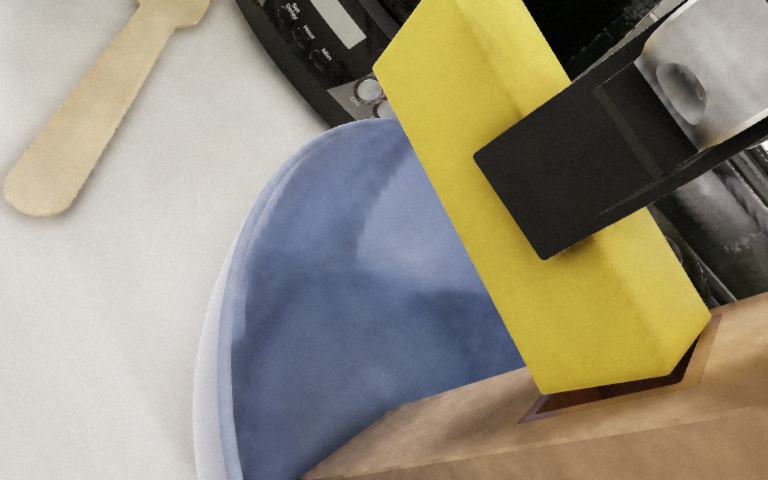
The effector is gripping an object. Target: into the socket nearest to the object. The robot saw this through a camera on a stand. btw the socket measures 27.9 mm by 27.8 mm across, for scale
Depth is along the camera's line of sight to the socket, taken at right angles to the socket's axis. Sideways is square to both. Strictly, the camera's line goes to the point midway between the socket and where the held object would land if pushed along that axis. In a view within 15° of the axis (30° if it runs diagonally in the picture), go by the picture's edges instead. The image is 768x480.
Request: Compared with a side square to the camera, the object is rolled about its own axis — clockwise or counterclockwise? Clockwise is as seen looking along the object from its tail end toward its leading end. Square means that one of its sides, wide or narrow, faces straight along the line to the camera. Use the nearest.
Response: clockwise
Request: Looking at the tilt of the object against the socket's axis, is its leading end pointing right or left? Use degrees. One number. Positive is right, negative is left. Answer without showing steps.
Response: -2
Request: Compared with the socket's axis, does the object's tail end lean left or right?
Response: right
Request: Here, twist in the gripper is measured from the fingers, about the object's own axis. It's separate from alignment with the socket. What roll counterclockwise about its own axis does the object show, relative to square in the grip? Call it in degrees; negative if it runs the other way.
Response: -24
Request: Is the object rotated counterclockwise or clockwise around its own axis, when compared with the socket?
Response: clockwise
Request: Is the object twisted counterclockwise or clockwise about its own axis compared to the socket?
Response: clockwise
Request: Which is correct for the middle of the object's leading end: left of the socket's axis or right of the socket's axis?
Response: right
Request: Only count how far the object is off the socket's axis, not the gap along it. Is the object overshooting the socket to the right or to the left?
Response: right
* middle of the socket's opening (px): (620, 368)
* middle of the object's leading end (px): (625, 357)
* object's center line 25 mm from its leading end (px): (563, 245)
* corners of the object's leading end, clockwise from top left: (540, 396), (595, 345), (714, 317), (671, 376)
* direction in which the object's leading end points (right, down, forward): [0.43, 0.89, -0.16]
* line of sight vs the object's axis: 74°
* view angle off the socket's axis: 74°
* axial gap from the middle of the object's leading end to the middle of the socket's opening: 1.5 mm
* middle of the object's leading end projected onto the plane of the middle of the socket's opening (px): (629, 364)
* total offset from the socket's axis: 1.9 mm
